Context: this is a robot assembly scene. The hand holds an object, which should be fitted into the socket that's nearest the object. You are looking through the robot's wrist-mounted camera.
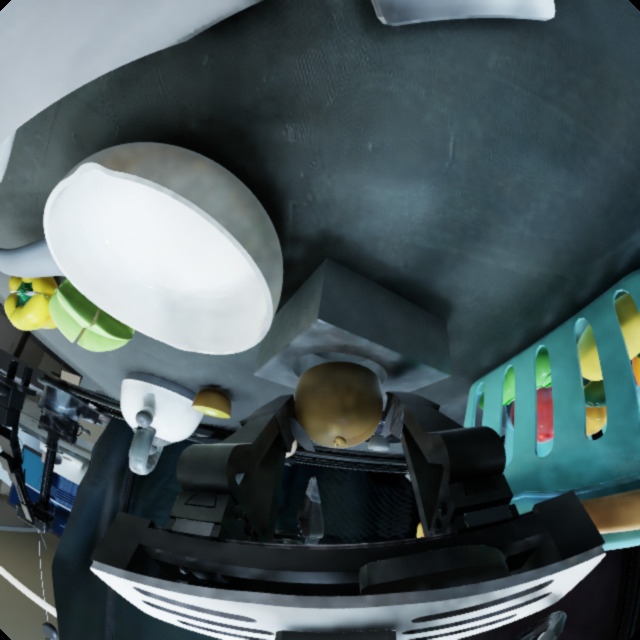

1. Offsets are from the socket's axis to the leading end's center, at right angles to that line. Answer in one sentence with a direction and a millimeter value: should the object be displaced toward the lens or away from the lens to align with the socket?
It should be displaced 2.8 mm toward the lens.
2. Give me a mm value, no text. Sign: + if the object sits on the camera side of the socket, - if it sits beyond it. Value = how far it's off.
-2.8
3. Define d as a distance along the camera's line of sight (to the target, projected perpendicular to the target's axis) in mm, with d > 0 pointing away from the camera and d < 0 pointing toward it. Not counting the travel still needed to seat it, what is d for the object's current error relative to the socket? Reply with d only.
2.8
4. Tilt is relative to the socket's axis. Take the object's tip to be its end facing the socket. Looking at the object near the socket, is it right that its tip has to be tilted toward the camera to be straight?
Yes
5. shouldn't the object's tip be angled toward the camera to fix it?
yes
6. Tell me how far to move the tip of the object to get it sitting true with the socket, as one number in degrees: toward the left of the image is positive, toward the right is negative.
-7°
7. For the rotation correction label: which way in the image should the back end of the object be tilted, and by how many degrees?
Left, 7°
